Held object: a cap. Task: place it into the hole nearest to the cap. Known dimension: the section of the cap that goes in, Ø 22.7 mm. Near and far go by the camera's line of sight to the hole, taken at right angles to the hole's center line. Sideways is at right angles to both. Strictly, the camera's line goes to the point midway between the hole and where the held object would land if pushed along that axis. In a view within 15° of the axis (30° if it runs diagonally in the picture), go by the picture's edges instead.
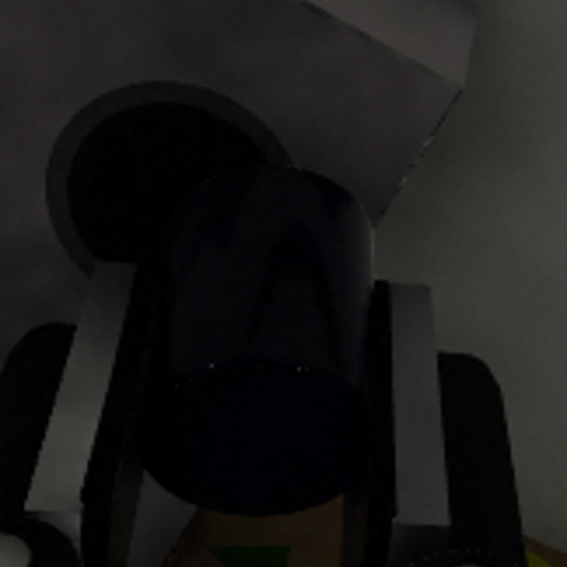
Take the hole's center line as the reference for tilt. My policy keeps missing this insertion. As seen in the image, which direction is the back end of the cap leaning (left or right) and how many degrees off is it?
Right, 14 degrees
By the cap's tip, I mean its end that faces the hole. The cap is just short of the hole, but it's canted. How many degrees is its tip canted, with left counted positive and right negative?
+14°
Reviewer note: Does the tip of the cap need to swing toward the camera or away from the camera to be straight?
The tip needs to swing 11° away from the camera.
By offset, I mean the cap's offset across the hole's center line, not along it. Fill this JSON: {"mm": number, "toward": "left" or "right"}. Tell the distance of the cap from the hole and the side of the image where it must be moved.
{"mm": 11.5, "toward": "left"}
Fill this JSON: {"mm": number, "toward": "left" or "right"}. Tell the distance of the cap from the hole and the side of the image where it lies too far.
{"mm": 11.5, "toward": "right"}
